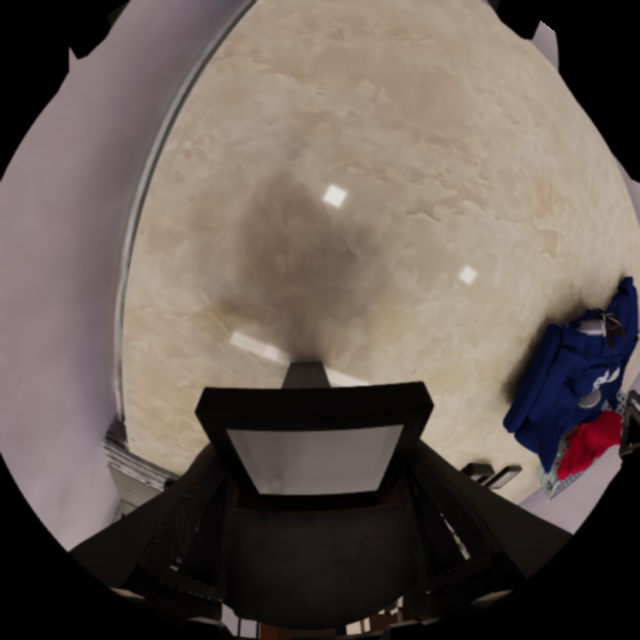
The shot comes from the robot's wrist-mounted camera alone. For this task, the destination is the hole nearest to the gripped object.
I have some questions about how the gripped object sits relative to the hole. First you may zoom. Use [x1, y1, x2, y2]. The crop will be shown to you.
[160, 340, 450, 630]
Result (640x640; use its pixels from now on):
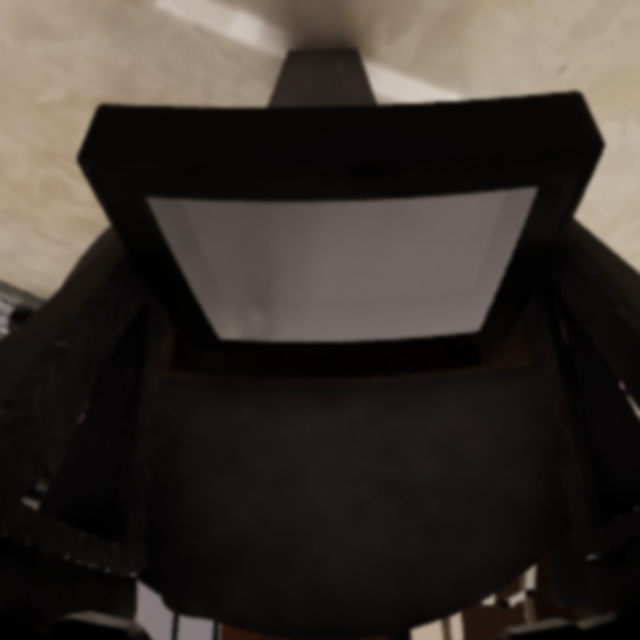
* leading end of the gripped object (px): (349, 332)
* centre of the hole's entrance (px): (320, 346)
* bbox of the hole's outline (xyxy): [152, 305, 493, 368]
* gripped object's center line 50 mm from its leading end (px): (343, 216)
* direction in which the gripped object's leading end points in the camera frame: [0.01, 0.86, 0.51]
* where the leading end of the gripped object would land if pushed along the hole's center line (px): (349, 338)
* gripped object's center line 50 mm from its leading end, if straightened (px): (341, 195)
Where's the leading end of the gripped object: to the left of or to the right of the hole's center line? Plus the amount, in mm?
right, 7 mm
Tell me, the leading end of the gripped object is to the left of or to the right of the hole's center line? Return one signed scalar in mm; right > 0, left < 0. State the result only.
7
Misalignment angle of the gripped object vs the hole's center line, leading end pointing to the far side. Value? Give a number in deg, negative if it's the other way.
5
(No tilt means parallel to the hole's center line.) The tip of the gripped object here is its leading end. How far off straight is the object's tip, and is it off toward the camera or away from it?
5°, away from the camera
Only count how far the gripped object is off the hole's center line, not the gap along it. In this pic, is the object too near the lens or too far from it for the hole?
Too far
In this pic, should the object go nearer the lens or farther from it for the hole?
Nearer
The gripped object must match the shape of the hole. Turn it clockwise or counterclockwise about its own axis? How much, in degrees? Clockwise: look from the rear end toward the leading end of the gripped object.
0°
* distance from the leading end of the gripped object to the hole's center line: 7 mm
